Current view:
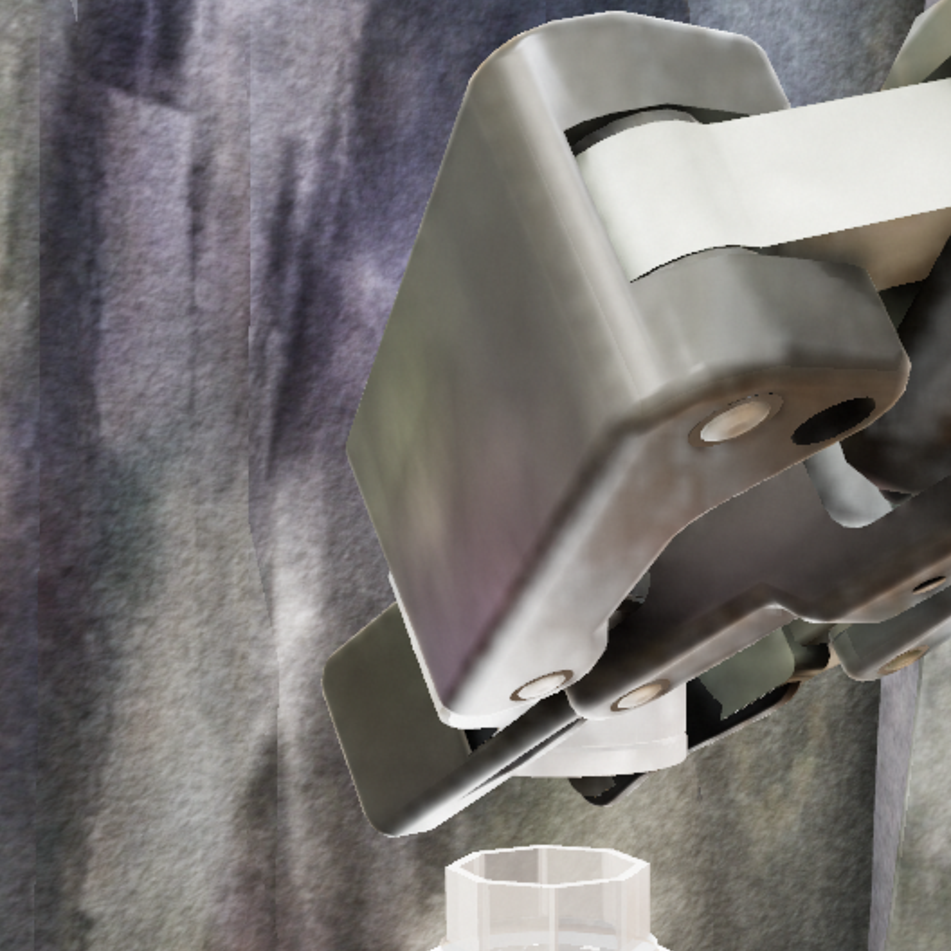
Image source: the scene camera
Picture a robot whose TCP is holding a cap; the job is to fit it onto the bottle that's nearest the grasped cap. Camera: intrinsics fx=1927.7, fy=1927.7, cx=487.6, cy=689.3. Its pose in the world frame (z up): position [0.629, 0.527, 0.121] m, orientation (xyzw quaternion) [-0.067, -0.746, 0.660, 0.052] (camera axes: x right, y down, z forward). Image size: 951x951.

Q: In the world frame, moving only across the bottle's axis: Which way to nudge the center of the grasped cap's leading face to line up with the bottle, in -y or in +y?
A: -y

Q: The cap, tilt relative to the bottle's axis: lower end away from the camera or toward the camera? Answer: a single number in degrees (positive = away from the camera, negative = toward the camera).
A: -1

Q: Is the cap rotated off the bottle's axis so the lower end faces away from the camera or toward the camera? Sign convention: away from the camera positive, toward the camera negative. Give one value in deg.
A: -1

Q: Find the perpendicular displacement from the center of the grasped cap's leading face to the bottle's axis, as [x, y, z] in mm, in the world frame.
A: [0.4, -4.6, 0.0]

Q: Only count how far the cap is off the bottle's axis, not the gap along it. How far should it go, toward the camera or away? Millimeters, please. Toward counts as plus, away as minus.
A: -4 mm

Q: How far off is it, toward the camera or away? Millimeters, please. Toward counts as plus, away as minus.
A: +4 mm

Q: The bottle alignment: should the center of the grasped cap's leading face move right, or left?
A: Left

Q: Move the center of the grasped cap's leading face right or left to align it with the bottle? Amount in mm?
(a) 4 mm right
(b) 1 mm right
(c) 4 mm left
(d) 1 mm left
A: d

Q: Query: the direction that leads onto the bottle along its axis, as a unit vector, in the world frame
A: [0.00, 0.00, -1.00]
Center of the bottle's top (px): [546, 865]
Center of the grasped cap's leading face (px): [558, 757]
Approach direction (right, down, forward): [0.01, 0.99, 0.12]
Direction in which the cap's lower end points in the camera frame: [0.01, 0.99, 0.11]

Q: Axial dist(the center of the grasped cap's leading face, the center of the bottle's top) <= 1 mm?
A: No
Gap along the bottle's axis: 13 mm
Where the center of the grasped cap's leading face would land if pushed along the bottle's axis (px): [558, 873]
